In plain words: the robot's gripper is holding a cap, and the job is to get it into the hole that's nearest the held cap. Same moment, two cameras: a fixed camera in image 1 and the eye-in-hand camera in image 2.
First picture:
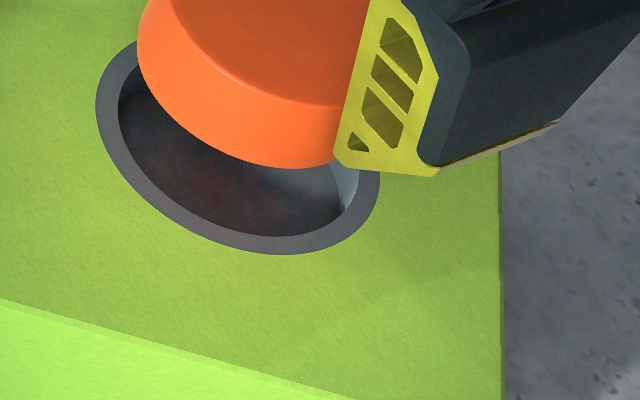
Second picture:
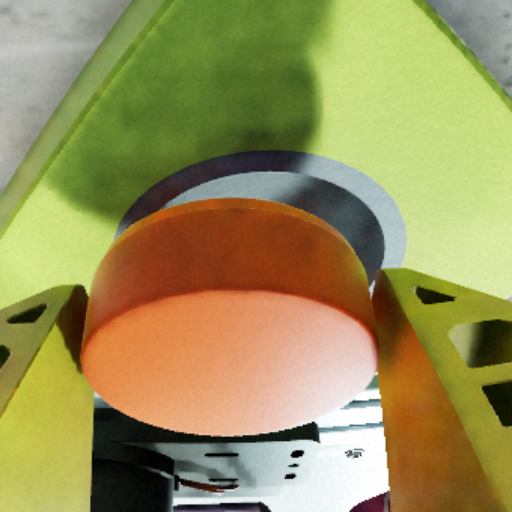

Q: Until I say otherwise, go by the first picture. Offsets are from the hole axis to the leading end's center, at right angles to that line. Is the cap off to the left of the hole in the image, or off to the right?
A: It's off to the left.

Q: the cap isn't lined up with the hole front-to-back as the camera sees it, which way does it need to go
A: forward, toward the camera
